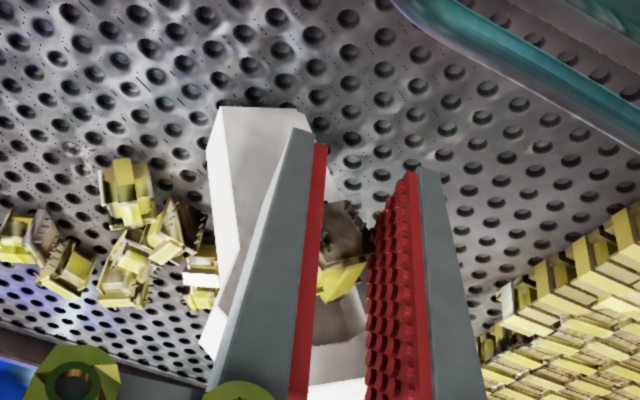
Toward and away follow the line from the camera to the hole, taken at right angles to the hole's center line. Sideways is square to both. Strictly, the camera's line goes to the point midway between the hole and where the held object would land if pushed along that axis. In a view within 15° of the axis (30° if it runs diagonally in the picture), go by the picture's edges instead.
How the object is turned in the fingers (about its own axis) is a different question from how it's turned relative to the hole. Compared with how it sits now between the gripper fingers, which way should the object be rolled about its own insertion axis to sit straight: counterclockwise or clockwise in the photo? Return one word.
clockwise
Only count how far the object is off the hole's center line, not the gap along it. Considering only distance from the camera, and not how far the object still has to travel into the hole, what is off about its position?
It is too far from the camera
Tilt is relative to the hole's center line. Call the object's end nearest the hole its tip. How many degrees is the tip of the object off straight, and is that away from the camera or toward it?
8°, toward the camera
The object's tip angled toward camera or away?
toward
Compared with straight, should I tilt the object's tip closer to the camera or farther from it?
Farther from the camera.
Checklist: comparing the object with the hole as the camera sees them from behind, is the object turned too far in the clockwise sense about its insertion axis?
No
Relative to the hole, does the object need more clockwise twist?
Yes.
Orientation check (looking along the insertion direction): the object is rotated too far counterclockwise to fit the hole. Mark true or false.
True
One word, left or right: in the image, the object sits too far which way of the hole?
left
